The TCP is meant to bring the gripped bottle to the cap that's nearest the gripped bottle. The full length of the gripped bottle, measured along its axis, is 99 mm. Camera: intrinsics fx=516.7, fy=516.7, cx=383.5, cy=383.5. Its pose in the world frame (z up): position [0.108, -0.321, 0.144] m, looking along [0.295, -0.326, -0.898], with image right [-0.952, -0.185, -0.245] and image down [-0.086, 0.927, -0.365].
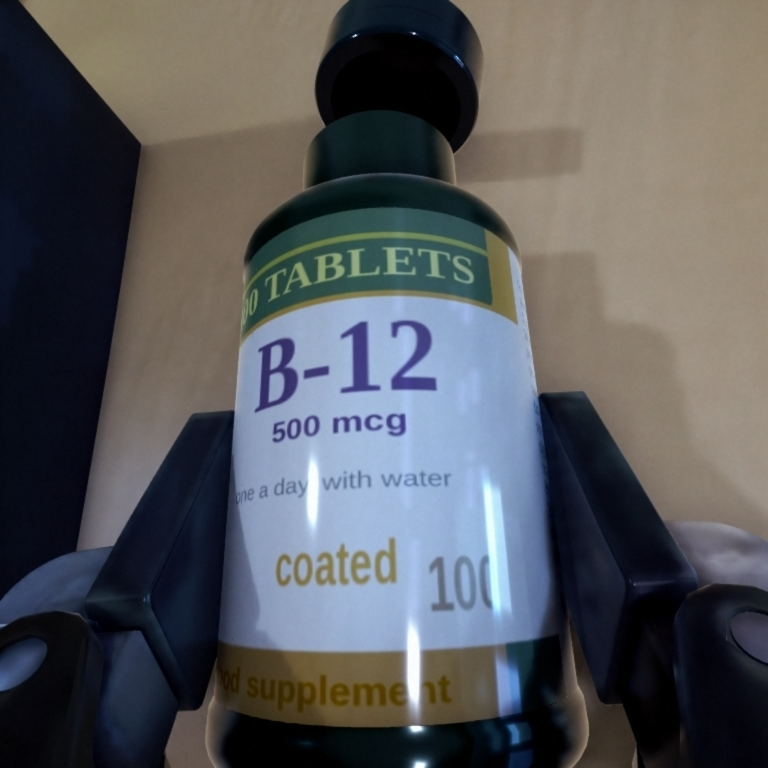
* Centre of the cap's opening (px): [395, 111]
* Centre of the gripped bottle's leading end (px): [379, 172]
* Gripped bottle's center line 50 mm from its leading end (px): [386, 404]
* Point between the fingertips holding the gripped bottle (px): [389, 439]
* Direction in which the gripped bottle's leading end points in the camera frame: [-0.03, -0.94, 0.34]
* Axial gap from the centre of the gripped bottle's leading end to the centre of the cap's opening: 26.5 mm
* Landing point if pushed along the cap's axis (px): [397, 78]
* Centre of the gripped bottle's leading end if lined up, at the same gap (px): [378, 201]
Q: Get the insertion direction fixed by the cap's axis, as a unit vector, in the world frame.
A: [0.04, -1.00, 0.00]
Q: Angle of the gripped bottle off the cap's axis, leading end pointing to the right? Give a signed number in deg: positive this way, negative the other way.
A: -10
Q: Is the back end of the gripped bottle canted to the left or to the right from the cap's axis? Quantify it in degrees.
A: Right, 10 degrees
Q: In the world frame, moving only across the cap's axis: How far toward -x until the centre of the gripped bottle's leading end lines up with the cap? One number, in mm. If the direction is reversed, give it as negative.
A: -2.5
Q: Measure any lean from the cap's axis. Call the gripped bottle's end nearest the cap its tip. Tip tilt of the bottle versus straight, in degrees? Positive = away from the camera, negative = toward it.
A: +2°
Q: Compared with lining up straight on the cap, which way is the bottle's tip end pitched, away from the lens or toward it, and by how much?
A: Away from the lens, 2°
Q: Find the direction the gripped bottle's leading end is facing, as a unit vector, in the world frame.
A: [0.21, -0.98, 0.04]
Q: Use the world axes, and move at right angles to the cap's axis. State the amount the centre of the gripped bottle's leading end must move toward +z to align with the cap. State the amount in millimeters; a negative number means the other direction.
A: -8.4
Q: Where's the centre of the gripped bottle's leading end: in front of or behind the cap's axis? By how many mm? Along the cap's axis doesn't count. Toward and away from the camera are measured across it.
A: In front, 8.7 mm
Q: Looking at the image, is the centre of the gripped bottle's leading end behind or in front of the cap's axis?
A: In front
